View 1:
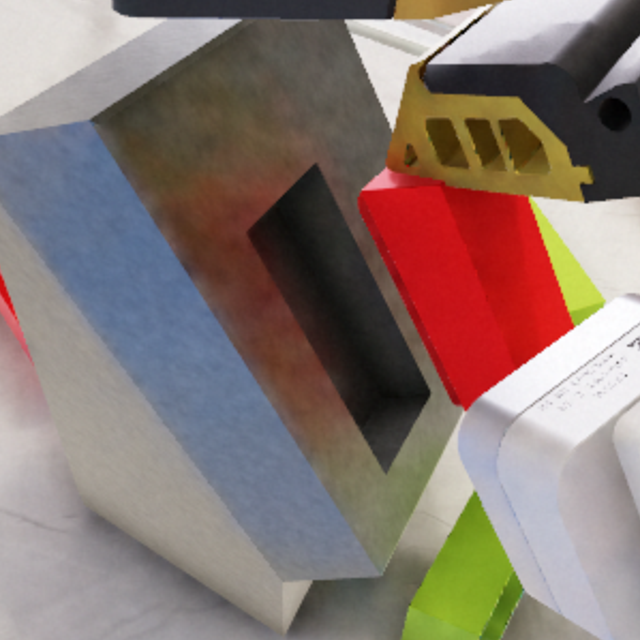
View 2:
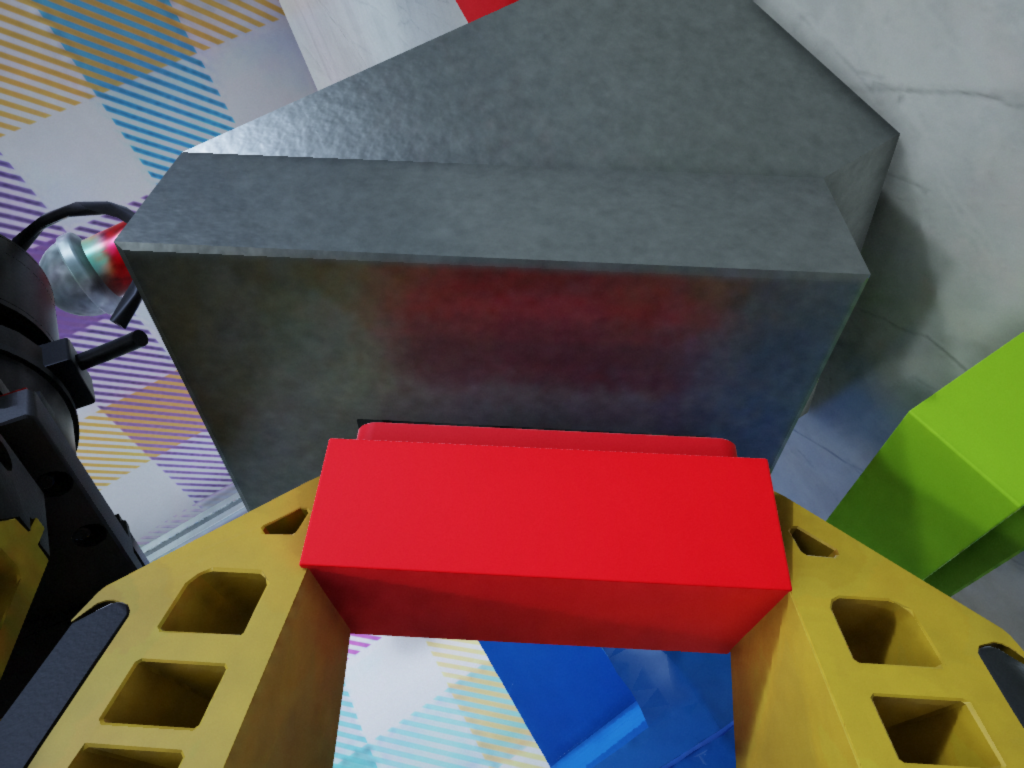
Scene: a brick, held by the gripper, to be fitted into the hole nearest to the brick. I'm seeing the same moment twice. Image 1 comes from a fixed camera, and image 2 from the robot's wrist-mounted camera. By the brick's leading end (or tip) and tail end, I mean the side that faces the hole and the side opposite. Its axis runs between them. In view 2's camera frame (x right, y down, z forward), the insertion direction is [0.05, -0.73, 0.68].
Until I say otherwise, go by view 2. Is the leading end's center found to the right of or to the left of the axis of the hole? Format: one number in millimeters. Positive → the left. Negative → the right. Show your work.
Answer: Leading end at (543, 470), hole at (527, 478)
Gap along the axis ≈ 12.0 mm
Pushed straight in, it lands at (544, 415)
Its miss has a component of 14.7 px to the right
Scale that way ≈ 5.25 px/mm
Offset = 14.7 / 5.25 = 2.8 mm
Answer: -2.8

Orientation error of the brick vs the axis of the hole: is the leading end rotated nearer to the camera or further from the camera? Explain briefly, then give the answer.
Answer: If it were straight, the brick would be seen about 54° from end-on
It's seen about 62° from end-on
Its tail end leans 62 - 54 = 8° further from the camera, so its leading end points nearer to the camera
Answer: nearer

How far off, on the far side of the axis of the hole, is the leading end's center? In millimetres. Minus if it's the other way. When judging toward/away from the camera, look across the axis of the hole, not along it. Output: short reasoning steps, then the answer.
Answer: View 2: leading end at (543, 470), hole at (527, 478)
View 1: leading end at (433, 283), hole at (352, 324)
Let g be the gap along the axis, d the offset away from view 2's camera, and s the offset to the right in view 2
s ≈ 2.8 mm
In view 2 it looks -1.4 mm out along the axis: 0.82 g + 0.58 d - 0.01 s = -1.4
In view 1 it looks 19.9 mm out along the axis: 0.84 g - 0.46 d + 0.27 s = 19.9
Solving: g = 12.1 mm, d = -19.5 mm
Answer: -19.5

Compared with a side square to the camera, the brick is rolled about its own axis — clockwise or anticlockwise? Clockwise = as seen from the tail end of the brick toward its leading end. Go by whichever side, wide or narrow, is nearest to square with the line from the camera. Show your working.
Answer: Across its leading end, its midline runs from (369, 462) to (718, 478)
Square to the camera, that would run from (370, 464) to (719, 476)
So it's rolled about 2° clockwise
Answer: clockwise
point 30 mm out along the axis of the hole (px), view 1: (473, 311)
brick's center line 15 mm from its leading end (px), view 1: (487, 281)
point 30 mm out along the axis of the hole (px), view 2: (520, 622)
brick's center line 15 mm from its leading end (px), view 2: (540, 556)
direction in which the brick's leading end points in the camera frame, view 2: [0.05, -0.81, 0.58]
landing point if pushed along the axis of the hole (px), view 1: (388, 289)
